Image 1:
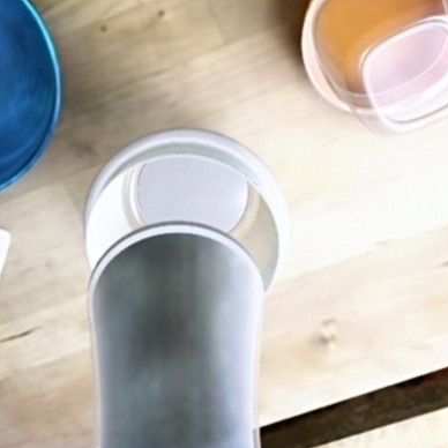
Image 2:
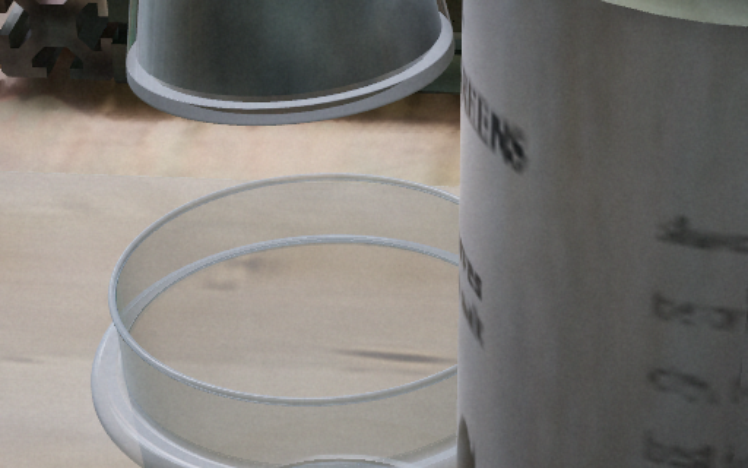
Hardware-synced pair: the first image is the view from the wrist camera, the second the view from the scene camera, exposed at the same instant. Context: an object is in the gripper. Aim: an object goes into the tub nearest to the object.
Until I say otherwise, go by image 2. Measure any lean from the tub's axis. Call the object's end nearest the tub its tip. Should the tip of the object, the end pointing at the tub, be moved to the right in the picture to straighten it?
No

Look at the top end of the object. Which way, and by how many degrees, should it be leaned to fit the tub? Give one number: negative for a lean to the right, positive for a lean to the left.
-3°

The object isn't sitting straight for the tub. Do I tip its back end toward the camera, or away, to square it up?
Toward

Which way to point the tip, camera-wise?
Away from the camera.

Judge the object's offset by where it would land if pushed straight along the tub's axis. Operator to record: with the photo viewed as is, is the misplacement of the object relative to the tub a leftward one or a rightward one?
Leftward

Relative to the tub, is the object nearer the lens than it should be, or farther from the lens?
Nearer

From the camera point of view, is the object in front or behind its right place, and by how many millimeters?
In front, 3.2 mm

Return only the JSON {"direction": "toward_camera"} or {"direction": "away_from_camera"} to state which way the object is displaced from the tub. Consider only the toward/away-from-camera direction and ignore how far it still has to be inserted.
{"direction": "toward_camera"}
